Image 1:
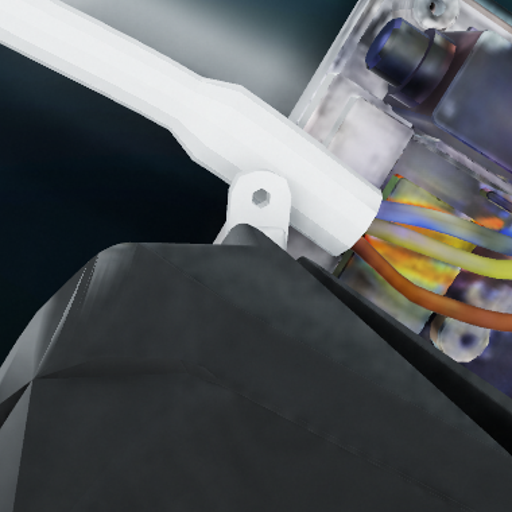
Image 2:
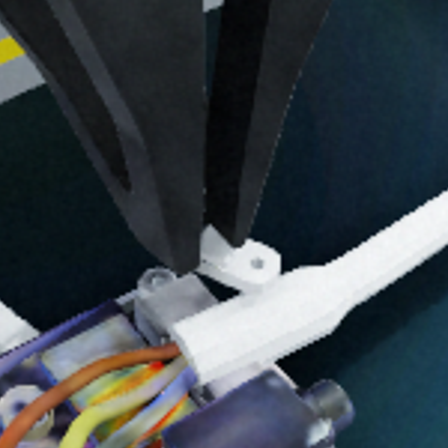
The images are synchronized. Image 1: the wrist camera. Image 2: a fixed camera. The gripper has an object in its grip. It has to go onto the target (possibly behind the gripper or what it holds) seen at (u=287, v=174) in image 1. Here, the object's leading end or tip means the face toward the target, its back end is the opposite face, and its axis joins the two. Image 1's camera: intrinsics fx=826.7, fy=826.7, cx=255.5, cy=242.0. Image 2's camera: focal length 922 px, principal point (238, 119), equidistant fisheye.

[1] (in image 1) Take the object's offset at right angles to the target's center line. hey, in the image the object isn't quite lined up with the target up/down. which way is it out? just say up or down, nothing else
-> down

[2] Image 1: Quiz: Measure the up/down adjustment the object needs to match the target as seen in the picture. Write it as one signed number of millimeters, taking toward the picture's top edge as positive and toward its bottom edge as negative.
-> +9.3 mm

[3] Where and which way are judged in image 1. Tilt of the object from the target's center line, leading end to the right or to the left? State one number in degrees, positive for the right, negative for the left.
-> -1
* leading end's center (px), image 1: (253, 246)
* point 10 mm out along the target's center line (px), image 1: (300, 187)
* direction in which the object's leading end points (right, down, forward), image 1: [-0.15, -0.22, 0.97]
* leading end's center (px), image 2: (217, 259)
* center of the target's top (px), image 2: (259, 304)
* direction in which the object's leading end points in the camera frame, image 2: [-0.04, 0.75, 0.66]
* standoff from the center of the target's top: 1.6 mm
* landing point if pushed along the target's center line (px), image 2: (217, 265)
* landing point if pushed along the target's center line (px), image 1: (251, 243)
